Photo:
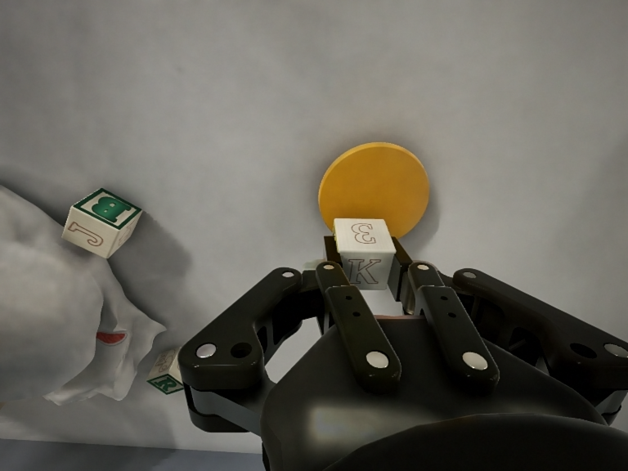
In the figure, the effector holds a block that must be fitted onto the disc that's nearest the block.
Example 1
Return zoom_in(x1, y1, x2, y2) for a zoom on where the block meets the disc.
zoom_in(180, 90, 420, 330)
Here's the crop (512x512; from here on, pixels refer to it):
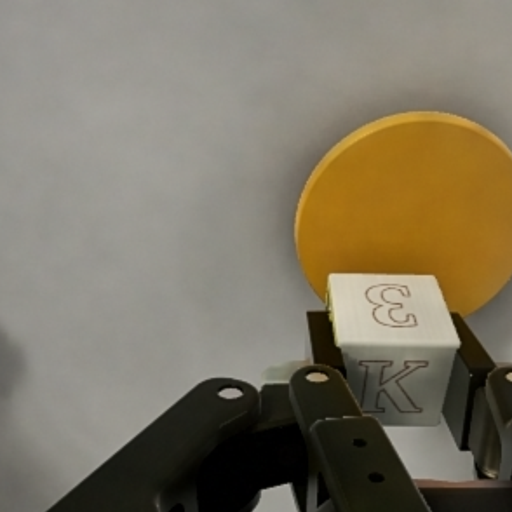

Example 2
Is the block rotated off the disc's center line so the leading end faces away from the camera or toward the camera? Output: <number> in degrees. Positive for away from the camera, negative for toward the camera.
-5

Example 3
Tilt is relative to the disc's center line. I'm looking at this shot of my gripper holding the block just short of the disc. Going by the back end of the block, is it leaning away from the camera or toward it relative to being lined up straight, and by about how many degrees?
Away from the camera, 5°

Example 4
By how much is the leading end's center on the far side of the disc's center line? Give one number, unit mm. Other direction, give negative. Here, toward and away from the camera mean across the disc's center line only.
11

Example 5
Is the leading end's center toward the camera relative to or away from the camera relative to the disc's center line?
away
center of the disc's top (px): (413, 237)
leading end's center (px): (375, 315)
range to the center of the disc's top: 18.9 cm
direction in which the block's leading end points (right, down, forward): [-0.02, -0.60, 0.80]
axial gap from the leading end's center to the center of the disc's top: 18 mm
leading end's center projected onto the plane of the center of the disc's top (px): (368, 283)
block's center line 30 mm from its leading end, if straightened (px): (389, 380)
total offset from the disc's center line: 20 mm
